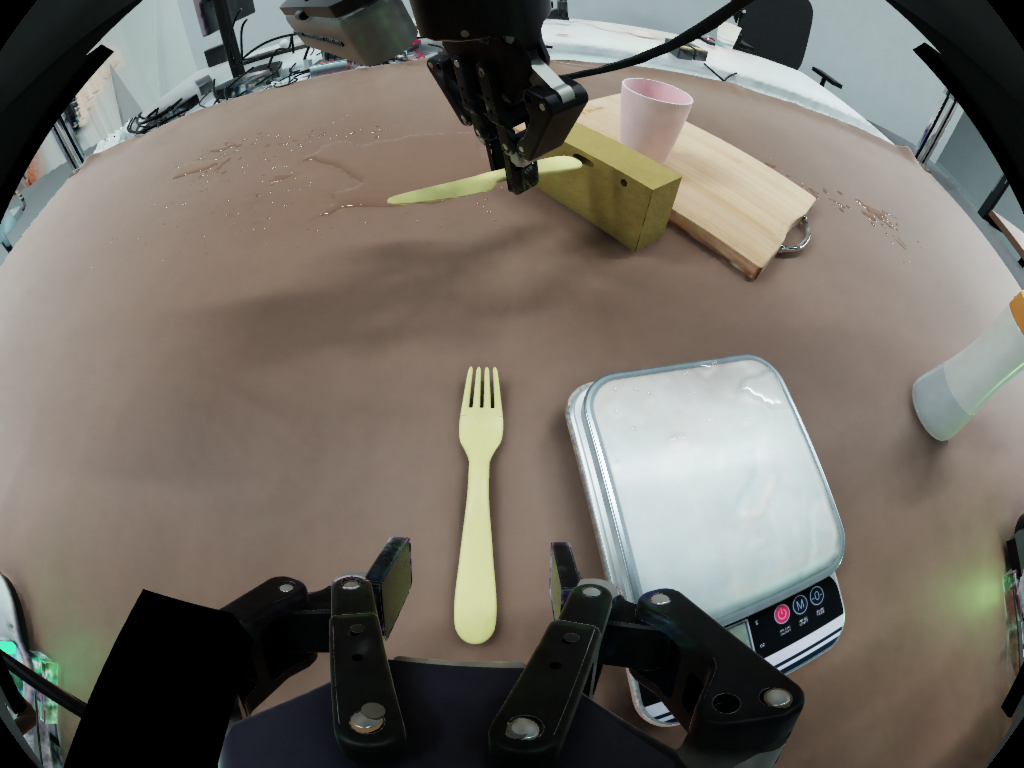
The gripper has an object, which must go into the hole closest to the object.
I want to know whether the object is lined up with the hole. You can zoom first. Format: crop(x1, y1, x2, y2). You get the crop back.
crop(510, 120, 610, 220)
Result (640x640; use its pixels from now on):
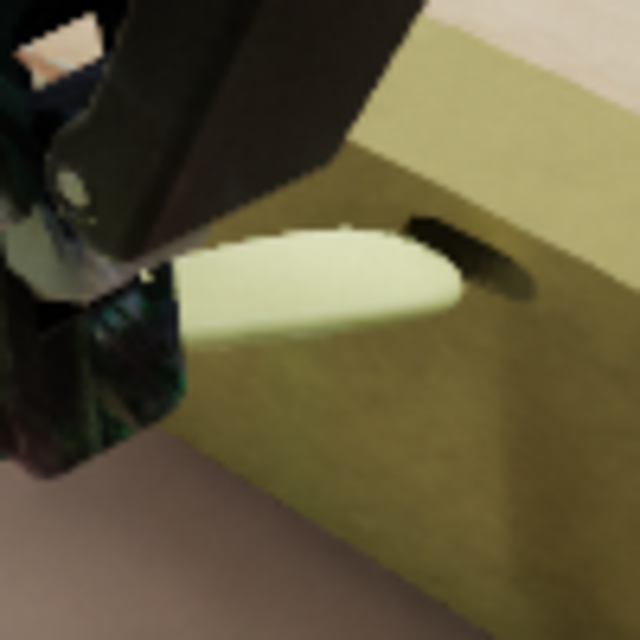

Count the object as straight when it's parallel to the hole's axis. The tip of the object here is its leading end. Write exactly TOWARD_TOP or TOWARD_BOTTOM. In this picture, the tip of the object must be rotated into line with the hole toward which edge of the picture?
TOWARD_TOP

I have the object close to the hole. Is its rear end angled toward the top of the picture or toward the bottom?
Top

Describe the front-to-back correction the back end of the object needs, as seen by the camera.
Leaning away from the camera

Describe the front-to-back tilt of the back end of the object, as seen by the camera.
Leaning toward the camera

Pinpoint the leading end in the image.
(435, 263)

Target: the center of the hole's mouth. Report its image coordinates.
(469, 257)

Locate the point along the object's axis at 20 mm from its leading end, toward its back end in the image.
(332, 279)

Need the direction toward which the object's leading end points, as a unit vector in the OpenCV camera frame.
[0.75, -0.45, 0.48]

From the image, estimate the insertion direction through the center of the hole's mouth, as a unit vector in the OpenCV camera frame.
[0.76, -0.54, 0.35]

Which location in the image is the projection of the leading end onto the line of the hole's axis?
(425, 273)

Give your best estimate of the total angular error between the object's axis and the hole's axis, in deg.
9
